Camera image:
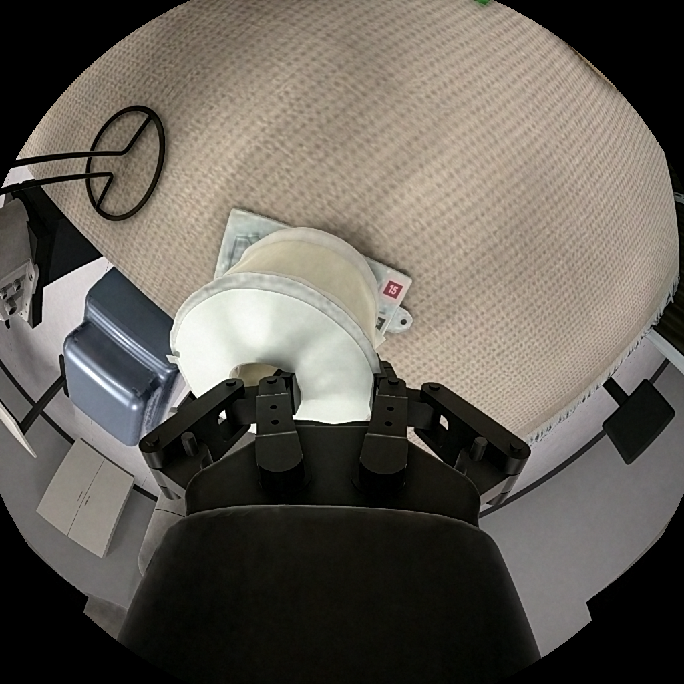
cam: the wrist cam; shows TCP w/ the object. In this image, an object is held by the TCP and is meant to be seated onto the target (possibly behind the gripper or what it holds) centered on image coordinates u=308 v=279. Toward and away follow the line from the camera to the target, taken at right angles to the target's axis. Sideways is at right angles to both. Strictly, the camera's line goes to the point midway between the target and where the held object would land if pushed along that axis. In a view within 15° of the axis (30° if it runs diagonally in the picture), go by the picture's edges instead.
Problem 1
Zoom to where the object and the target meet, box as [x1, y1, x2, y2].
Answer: [120, 160, 510, 550]
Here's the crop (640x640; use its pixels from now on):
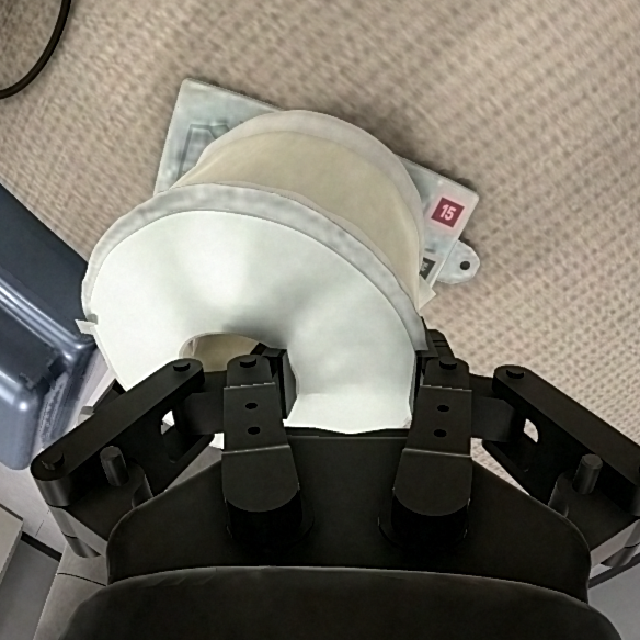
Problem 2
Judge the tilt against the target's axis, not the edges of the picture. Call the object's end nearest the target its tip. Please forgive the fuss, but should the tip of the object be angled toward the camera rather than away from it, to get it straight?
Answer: No
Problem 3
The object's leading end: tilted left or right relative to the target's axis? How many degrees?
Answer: right, 4°
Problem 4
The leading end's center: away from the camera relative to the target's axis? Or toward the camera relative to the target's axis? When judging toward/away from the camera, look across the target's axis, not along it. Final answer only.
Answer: away
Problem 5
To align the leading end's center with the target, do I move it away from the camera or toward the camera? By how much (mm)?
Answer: toward, 16 mm
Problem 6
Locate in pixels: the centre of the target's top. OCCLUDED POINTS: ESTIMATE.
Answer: (309, 195)
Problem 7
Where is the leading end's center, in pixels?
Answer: (293, 231)
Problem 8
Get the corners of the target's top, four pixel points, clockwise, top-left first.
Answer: (180, 77), (484, 195), (422, 305), (150, 207)
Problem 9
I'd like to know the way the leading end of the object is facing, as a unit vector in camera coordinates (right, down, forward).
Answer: [0.11, -0.61, 0.79]
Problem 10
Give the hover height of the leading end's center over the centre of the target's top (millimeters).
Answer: 16 mm
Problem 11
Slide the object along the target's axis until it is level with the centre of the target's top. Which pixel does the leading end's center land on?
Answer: (298, 220)
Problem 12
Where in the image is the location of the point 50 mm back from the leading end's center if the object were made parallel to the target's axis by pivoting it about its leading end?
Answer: (276, 278)
